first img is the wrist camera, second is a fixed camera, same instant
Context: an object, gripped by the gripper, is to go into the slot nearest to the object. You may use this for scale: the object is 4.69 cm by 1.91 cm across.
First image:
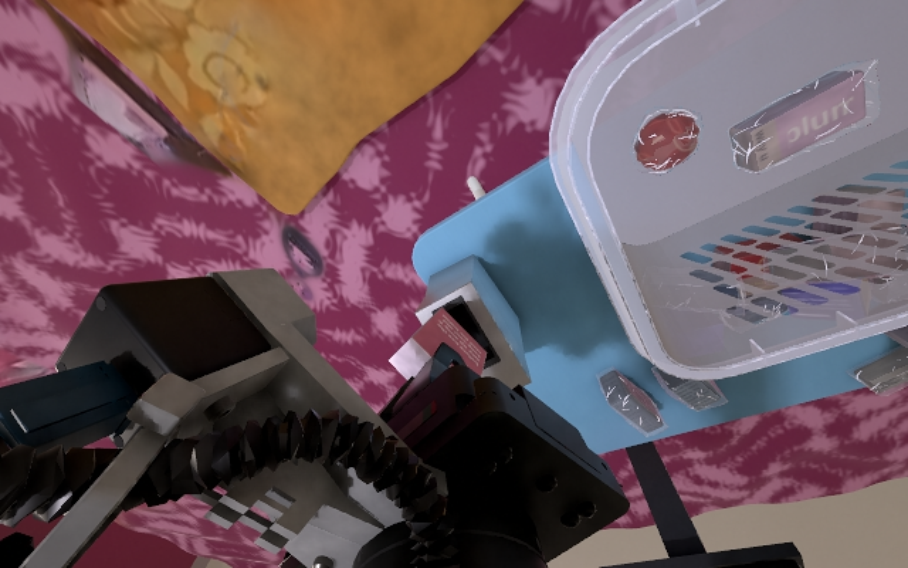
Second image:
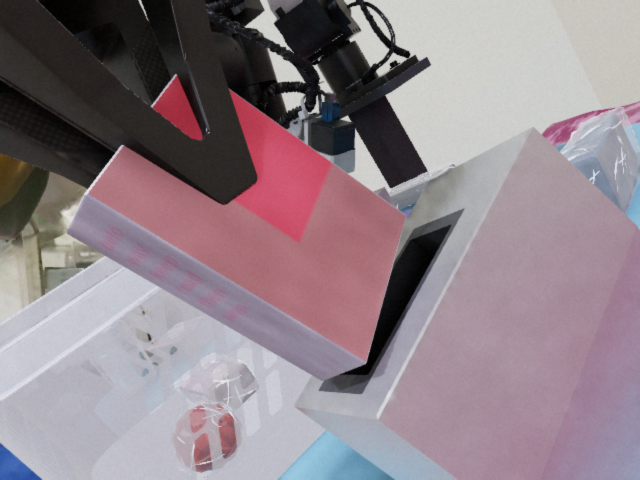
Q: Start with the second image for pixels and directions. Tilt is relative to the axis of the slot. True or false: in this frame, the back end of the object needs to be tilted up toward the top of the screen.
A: True
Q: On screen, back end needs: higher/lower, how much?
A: Higher, 5.3°
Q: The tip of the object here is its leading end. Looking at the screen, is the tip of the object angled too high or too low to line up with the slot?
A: Too high
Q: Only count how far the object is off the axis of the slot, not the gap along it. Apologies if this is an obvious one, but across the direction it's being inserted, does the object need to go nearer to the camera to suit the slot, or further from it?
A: further
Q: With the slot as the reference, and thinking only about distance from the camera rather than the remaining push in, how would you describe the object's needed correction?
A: Further from the camera
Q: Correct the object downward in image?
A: No
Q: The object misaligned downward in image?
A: Yes
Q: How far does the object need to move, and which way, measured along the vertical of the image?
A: 3.4 mm toward the top
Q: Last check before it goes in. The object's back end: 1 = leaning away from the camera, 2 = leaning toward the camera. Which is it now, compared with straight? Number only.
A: 2
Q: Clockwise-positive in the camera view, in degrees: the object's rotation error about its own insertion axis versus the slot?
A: -15.4°
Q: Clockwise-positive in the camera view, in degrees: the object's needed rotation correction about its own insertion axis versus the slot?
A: 15.4°
